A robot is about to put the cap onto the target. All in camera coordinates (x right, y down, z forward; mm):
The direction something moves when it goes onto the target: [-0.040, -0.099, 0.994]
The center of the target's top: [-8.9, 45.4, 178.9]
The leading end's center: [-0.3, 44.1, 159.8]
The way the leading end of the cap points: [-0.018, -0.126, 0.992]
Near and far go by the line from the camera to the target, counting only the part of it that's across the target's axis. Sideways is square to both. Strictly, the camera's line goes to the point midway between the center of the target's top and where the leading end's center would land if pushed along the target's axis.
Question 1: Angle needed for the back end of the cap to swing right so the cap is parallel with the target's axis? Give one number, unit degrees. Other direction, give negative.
+1

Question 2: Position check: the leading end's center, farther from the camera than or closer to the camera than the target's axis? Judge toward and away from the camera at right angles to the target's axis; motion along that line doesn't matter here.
Closer

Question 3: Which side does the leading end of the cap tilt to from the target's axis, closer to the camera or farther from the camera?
Closer

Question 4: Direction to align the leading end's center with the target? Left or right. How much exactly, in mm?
7.9 mm left
